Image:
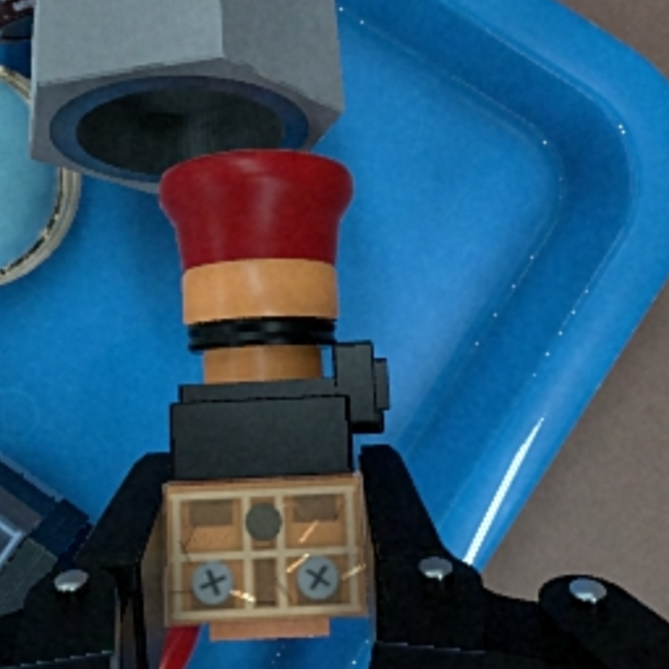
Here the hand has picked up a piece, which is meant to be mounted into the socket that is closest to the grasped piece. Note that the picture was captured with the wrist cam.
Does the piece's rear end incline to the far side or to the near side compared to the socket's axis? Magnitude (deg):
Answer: 6° to the far side

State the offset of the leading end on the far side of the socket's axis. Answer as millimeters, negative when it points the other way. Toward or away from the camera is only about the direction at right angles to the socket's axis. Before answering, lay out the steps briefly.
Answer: Leading end at (255, 170), socket at (182, 137)
Gap along the axis ≈ 10.9 mm
Pushed straight in, it lands at (253, 120)
Its miss has a component of 14.4 px to the near side
Scale that way ≈ 2.08 px/mm
Offset = 14.4 / 2.08 = 6.9 mm
Answer: -6.9

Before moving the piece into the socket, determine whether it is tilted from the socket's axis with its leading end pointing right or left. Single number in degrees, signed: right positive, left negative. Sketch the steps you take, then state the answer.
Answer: Leading end at (255, 170)
50 mm back along its center line: (265, 430)
If it were straight, that would be at (270, 429)
The difference has a component of 4.0 px left
At about 5.49 px/mm, that's 4.0 / 5.49 = 0.7 mm
Its rear end leans asin(0.7 / 50) = 1° that way, so its leading end points right
Answer: 1

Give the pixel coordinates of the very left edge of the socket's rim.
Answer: (76, 140)

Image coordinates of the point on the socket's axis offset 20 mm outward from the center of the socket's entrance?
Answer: (184, 228)

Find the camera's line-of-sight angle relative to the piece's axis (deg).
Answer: 74

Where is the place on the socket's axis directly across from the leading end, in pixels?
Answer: (183, 186)
